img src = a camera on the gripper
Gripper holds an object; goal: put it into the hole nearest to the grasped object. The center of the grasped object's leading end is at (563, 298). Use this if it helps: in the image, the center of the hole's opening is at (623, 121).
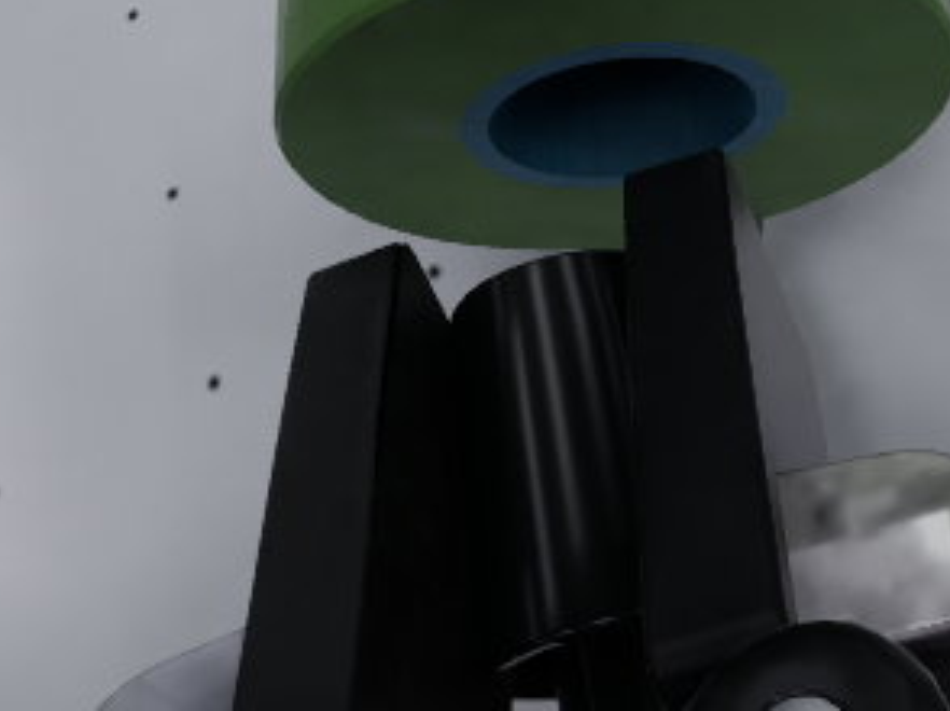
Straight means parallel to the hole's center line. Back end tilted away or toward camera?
toward

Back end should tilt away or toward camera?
away

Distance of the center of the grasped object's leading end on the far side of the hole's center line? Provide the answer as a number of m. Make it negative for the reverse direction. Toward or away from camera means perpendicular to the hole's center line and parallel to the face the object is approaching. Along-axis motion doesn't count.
-0.0002

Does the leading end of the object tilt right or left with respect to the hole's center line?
Left

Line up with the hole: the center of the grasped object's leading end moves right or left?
Right

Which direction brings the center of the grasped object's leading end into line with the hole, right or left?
Right
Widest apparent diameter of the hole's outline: 270 px
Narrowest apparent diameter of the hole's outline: 117 px
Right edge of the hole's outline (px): (757, 107)
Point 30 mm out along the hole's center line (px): (670, 554)
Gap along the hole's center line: 0.0130 m
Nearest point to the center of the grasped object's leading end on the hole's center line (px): (641, 291)
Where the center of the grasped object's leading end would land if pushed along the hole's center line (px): (549, 127)
